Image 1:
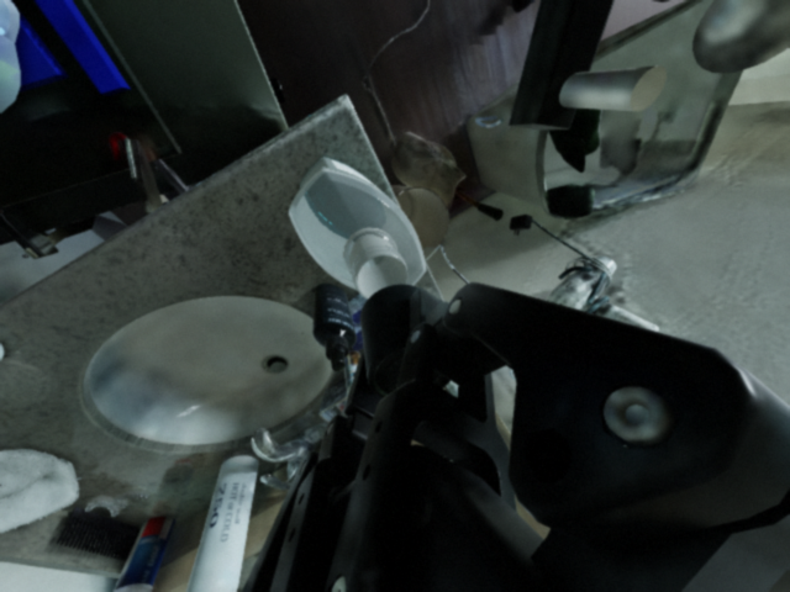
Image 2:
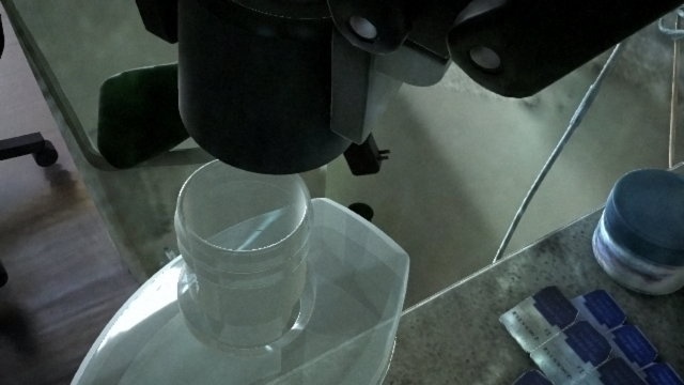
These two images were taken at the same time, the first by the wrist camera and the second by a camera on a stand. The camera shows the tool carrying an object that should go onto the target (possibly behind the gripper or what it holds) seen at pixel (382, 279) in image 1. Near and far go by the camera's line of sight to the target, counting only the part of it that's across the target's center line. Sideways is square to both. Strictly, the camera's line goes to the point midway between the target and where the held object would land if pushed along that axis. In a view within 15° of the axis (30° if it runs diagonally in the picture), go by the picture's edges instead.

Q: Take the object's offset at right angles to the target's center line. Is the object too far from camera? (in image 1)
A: Yes
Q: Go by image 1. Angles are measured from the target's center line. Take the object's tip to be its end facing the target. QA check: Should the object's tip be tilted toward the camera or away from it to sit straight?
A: The tip should be tilted 2.8° away from the camera.
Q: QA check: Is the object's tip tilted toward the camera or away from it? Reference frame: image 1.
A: The tip is tilted 2.8° toward the camera.
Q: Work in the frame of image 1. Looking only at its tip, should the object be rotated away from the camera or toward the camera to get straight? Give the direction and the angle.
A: Away from the camera, 2.8°
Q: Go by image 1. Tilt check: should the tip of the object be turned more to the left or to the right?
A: left
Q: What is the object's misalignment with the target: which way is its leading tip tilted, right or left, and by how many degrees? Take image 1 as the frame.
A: Right, 6.5 degrees
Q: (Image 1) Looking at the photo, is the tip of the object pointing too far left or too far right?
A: It's pointing too far right.
